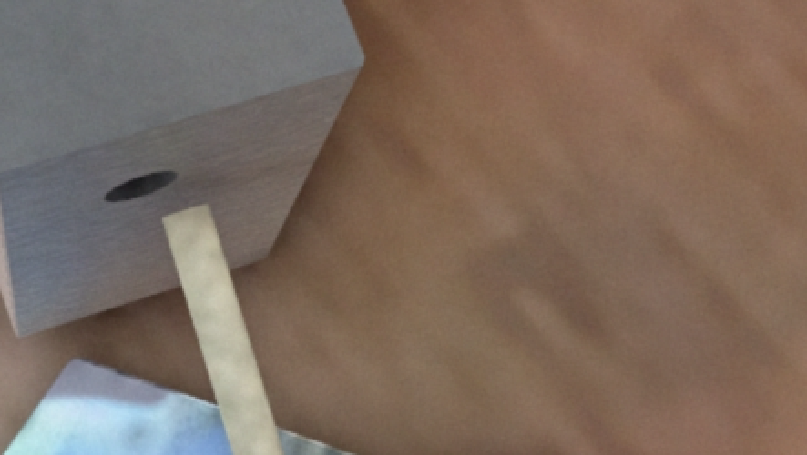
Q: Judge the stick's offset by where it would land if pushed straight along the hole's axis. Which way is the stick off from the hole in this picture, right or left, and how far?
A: Right, 3 mm
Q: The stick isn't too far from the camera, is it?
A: Yes, it is.
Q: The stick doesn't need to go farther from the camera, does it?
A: No, it doesn't.
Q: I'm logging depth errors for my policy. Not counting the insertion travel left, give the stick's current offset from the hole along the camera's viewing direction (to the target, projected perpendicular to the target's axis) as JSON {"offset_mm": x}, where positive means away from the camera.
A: {"offset_mm": 5}
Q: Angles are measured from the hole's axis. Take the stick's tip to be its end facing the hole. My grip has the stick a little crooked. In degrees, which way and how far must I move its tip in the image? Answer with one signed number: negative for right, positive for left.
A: 3°
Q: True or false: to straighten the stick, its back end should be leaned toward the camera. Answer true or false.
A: true
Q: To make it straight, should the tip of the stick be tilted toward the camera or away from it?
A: The tip should be tilted 10° away from the camera.
